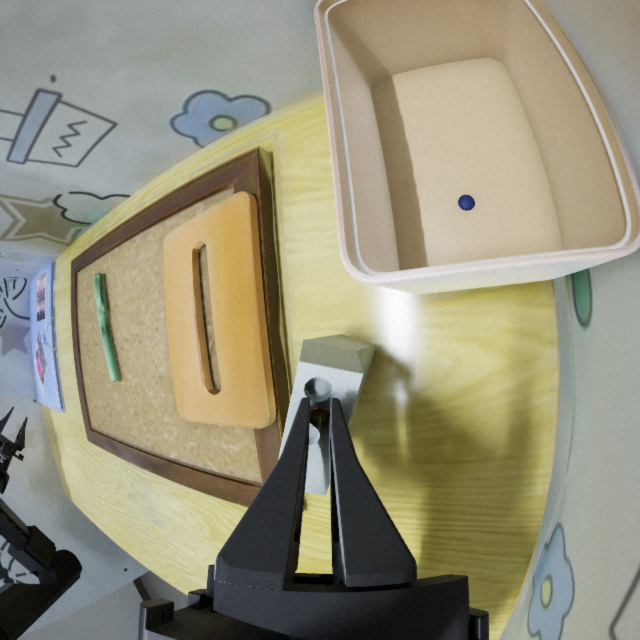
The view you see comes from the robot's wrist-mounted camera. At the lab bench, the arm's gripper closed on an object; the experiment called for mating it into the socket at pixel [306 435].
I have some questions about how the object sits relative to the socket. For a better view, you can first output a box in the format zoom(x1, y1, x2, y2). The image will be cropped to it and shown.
zoom(260, 340, 380, 460)
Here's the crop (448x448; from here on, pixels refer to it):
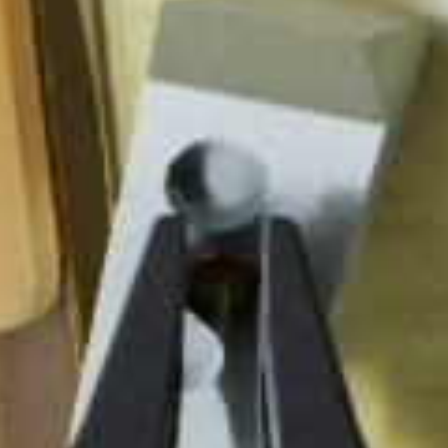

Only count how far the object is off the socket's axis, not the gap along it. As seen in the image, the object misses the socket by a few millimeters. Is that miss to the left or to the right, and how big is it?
To the right, 6 mm

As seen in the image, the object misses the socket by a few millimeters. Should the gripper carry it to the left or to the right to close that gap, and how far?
To the left, 6 mm

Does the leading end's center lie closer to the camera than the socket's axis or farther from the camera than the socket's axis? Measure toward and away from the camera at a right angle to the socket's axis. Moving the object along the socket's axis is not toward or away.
Closer

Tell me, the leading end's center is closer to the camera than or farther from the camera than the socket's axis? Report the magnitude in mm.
14 mm closer

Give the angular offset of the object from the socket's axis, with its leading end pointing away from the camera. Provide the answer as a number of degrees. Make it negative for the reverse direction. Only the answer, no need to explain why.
-9
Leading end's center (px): x=223, y=277
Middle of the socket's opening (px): x=174, y=355
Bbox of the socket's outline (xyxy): [126, 315, 223, 393]
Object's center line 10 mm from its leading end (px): x=222, y=332
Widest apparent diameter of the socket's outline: 97 px
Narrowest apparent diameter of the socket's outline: 78 px
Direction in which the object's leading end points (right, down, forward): [0.01, -0.38, 0.92]
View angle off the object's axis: 40 degrees
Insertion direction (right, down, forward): [0.00, -0.23, 0.97]
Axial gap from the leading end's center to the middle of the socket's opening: 3 mm
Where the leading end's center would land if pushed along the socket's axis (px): x=223, y=265
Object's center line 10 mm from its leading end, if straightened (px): x=223, y=321
